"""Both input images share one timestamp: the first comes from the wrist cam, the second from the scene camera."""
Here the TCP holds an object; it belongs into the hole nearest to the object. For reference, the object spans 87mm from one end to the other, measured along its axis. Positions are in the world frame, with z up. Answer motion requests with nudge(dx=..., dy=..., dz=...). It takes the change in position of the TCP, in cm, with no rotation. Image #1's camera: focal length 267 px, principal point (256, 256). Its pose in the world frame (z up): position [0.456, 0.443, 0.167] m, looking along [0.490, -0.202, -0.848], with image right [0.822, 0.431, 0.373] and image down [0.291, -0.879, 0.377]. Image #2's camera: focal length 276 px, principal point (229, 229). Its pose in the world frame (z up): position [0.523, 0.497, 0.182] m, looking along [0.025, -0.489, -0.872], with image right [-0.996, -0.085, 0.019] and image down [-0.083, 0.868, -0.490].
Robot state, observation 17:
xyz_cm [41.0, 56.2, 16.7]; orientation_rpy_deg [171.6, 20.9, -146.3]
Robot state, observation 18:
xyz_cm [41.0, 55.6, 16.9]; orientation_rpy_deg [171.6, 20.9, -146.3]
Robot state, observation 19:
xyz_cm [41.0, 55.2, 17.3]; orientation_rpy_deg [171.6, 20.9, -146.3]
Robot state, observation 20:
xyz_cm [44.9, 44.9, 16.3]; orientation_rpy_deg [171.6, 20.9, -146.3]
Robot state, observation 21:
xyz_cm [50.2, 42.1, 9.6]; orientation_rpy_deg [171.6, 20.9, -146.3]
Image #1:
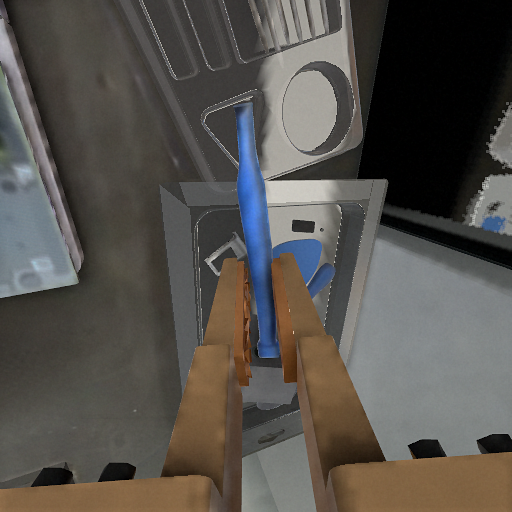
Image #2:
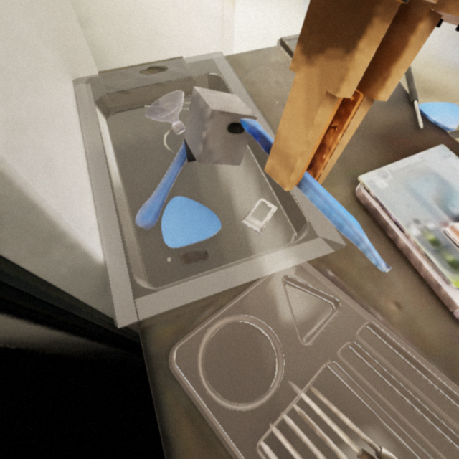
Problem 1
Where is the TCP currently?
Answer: [50.2, 42.1, 9.6]
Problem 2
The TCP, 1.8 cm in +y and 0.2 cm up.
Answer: nudge(dx=0.0, dy=1.8, dz=0.2)
